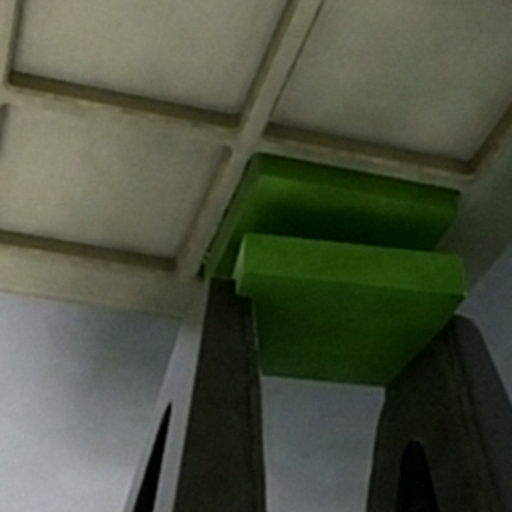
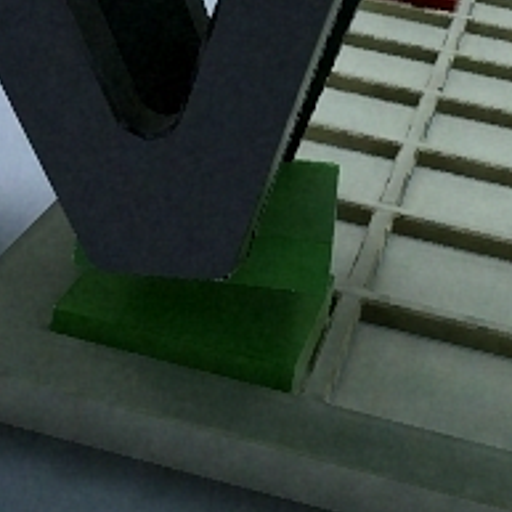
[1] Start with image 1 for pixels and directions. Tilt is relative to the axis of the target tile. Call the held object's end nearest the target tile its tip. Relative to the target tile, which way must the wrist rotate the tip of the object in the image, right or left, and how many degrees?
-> Left, 2 degrees

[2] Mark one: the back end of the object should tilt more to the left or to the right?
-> right

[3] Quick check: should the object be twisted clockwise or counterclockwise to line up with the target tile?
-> clockwise

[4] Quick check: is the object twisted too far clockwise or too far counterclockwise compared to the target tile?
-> counterclockwise

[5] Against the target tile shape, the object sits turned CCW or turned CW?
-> CCW

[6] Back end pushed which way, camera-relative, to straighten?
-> Toward the camera.
